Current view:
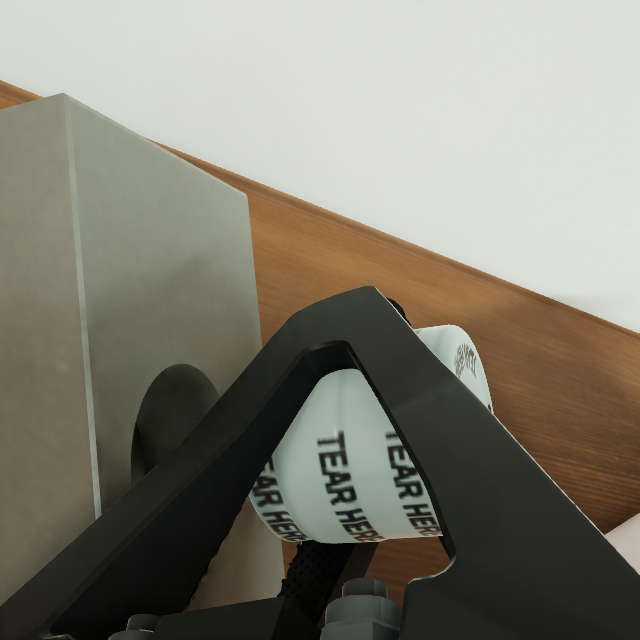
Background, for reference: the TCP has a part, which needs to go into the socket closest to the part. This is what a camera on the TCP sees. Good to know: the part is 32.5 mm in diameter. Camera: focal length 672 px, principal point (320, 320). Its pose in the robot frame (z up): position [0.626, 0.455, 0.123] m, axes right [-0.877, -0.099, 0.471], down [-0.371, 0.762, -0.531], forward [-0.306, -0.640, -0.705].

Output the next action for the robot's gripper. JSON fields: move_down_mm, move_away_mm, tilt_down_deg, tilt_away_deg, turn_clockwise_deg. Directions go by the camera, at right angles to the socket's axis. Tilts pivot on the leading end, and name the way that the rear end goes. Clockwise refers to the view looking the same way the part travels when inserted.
{"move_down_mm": 2.5, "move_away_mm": -7.0, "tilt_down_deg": 1, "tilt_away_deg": 8, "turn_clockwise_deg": 0}

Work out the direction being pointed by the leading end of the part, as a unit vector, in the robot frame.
[0.60, -0.05, -0.80]

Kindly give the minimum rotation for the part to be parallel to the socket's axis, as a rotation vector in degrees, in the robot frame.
[2, -7, 2]

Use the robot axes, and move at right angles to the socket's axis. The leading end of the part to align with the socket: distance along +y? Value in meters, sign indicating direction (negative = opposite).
0.0057
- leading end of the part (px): (285, 443)
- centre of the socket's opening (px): (190, 465)
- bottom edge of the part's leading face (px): (293, 540)
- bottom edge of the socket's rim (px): (193, 573)
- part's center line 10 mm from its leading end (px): (339, 438)
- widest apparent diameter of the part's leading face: 190 px
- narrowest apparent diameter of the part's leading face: 91 px
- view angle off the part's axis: 61°
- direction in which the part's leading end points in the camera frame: [-0.90, 0.16, 0.41]
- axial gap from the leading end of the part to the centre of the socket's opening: 0.0144 m
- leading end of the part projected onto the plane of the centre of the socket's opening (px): (209, 449)
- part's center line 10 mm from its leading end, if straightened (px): (342, 439)
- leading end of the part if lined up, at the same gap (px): (270, 460)
